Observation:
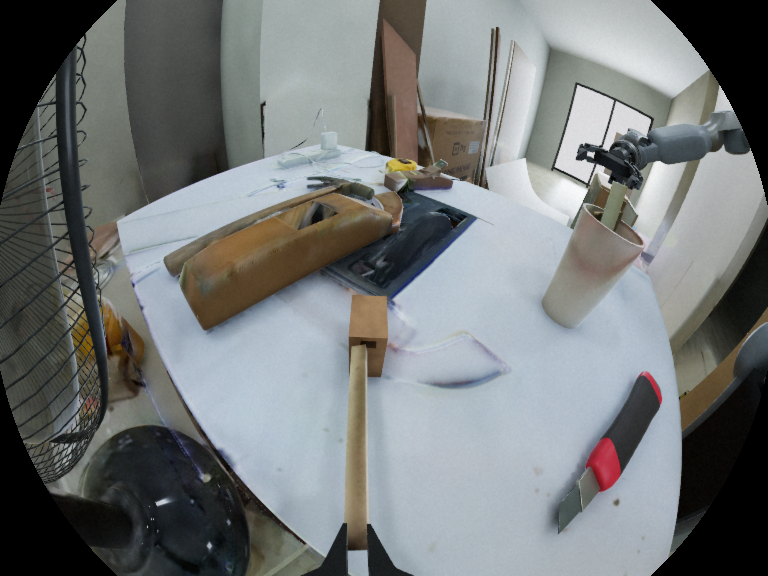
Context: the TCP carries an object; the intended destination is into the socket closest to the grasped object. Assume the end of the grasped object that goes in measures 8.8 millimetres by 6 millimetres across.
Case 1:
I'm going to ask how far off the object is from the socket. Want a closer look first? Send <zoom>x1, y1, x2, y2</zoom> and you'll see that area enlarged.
<zoom>320, 310, 420, 410</zoom>
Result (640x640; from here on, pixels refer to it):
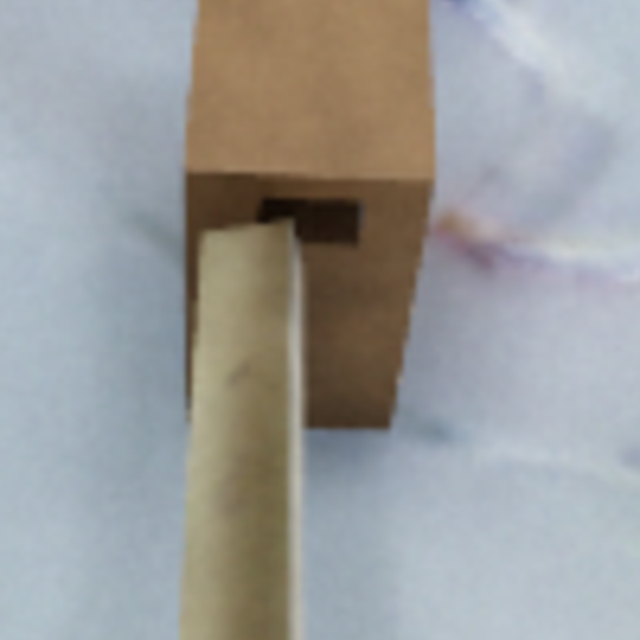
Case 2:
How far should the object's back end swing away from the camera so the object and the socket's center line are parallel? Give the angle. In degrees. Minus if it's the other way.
11
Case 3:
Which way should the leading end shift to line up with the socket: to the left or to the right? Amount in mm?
Right, 5 mm
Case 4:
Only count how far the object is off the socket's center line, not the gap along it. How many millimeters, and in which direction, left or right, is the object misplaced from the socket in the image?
5 mm, left
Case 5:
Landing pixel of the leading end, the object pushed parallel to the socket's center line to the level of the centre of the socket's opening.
(253, 220)
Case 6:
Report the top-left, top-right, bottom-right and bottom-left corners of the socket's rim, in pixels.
(257, 196), (366, 201), (361, 246), (255, 242)
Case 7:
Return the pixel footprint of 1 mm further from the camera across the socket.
6.0
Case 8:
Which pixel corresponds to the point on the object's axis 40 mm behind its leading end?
(244, 599)
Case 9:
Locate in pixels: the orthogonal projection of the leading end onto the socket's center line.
(309, 250)
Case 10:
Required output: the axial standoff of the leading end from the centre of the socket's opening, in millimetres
3 mm
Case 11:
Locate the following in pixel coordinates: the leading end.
(252, 247)
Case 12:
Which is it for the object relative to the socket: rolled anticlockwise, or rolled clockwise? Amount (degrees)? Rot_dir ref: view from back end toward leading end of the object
Hard to tell from this view: somewhere between 7° clockwise and 21° anticlockwise. I'd look again from closer, or from another side.
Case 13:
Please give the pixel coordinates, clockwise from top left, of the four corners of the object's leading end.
(200, 231), (291, 218), (304, 263), (215, 276)
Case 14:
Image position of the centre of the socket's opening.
(310, 222)
